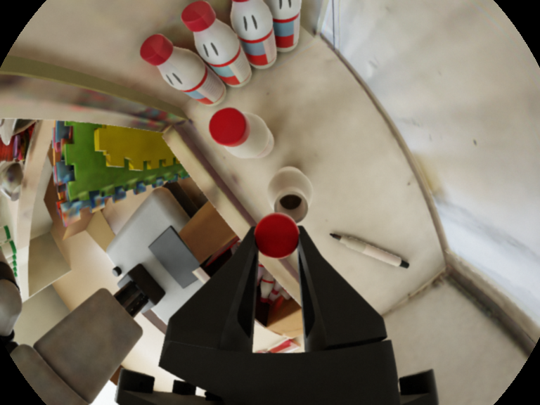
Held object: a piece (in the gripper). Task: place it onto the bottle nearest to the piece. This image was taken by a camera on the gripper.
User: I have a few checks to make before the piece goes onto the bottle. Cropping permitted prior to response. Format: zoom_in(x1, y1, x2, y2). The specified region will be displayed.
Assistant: zoom_in(220, 170, 330, 280)
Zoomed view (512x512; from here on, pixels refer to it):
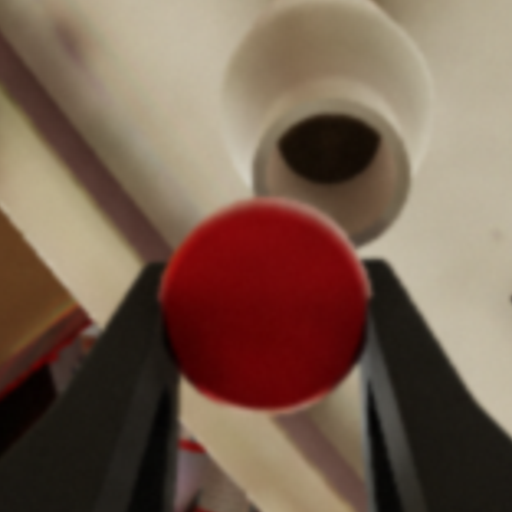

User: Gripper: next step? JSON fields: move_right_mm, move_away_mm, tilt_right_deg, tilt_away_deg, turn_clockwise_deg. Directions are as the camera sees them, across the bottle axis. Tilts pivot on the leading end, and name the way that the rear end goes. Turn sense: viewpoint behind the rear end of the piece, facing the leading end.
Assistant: {"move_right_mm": 7.5, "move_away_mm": -13.5, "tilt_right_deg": -1, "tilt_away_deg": 13, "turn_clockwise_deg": 0}

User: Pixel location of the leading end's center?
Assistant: (267, 295)

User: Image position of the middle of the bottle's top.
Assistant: (331, 177)

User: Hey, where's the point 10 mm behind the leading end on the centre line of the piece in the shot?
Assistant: (265, 307)

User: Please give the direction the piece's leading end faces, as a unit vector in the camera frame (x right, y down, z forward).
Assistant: [0.05, 0.01, 1.00]

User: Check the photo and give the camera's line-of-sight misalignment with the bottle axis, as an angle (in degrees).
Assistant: 14°

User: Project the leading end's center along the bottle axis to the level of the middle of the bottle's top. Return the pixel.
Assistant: (270, 270)
